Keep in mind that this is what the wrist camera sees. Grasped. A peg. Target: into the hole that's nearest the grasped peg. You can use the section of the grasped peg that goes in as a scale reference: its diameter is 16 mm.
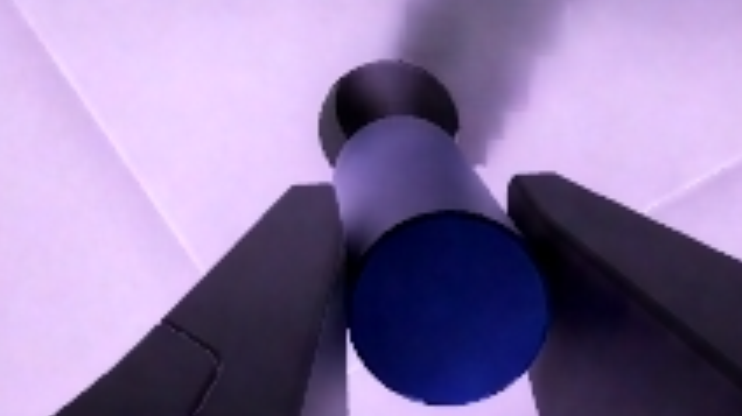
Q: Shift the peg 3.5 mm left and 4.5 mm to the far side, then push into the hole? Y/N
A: No. That move goes the wrong way. Swing the peg's rear end 7° left and 8° to the far side, pivoting on its leading end. Shift the peg 3.5 mm left and 4.5 mm to the near side. Then guide it straight in.
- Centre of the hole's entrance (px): (388, 129)
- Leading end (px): (400, 182)
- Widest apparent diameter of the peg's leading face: 136 px
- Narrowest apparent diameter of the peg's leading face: 131 px
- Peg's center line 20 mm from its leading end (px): (415, 221)
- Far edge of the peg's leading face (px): (377, 244)
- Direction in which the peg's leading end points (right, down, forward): [0.03, -0.16, 0.99]
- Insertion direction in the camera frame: [0.20, -0.24, 0.95]
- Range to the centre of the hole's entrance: 14.5 cm

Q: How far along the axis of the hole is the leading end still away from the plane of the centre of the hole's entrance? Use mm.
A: Unclear from nearly end-on: roughly 0 to 9 mm. A side view would settle it.
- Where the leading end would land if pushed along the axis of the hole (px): (402, 173)
